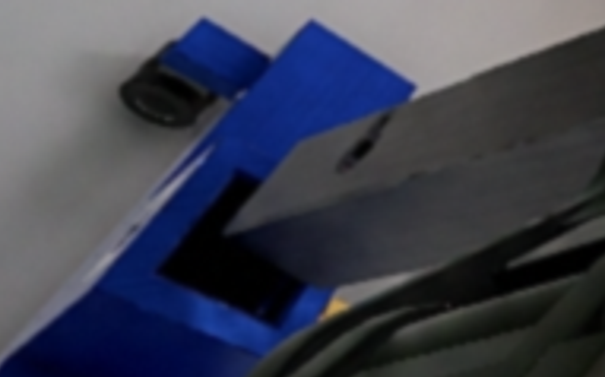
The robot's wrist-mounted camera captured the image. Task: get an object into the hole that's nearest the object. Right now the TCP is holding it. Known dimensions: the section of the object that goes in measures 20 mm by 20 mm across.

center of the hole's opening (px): (256, 247)
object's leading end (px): (310, 215)
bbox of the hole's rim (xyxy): [151, 170, 343, 327]
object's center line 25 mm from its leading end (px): (391, 191)
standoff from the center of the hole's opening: 11.3 mm
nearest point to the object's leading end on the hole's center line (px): (285, 226)
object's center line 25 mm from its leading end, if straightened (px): (381, 165)
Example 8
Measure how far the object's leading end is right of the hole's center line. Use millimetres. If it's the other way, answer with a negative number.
2.6
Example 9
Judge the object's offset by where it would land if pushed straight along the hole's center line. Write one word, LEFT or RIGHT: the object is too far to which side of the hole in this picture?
RIGHT
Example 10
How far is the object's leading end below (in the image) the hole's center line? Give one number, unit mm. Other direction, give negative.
-3.6
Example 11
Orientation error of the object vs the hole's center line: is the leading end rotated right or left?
left
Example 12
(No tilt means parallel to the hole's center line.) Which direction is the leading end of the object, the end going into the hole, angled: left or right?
left
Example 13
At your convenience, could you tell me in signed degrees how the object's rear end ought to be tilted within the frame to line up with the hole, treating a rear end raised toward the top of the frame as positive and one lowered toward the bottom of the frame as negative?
+7°
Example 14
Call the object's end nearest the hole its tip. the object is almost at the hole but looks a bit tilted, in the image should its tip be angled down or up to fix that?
its tip should be angled down.
